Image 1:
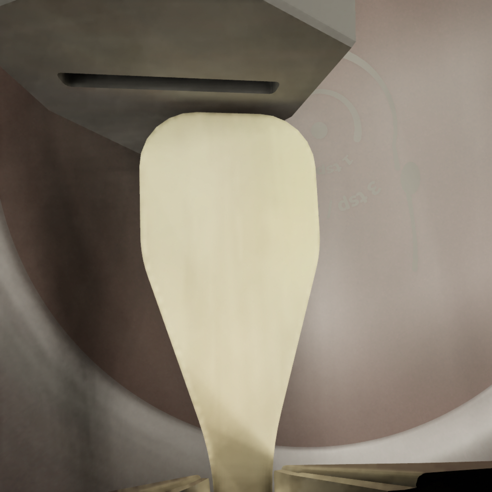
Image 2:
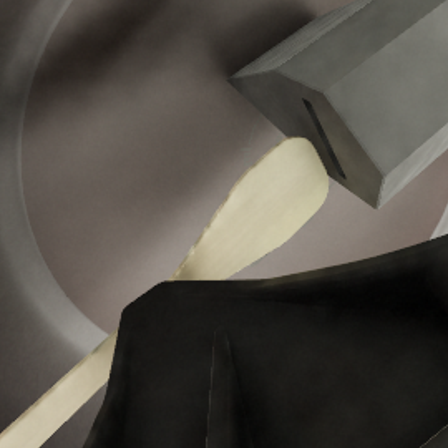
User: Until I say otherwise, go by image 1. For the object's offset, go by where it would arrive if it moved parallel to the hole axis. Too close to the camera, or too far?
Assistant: Too far.

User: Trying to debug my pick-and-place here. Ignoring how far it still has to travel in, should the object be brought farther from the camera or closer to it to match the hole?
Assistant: Closer

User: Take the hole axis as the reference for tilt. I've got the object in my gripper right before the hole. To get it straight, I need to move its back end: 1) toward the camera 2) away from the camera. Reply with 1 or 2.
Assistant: 2

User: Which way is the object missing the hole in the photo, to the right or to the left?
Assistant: It's missing it to the right.

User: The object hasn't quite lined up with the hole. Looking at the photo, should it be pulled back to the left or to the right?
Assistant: It should be pulled back to the left.

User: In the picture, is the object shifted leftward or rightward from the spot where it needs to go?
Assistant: It's shifted rightward.

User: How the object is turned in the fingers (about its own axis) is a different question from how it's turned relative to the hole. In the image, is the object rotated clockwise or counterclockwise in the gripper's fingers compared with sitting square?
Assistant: clockwise
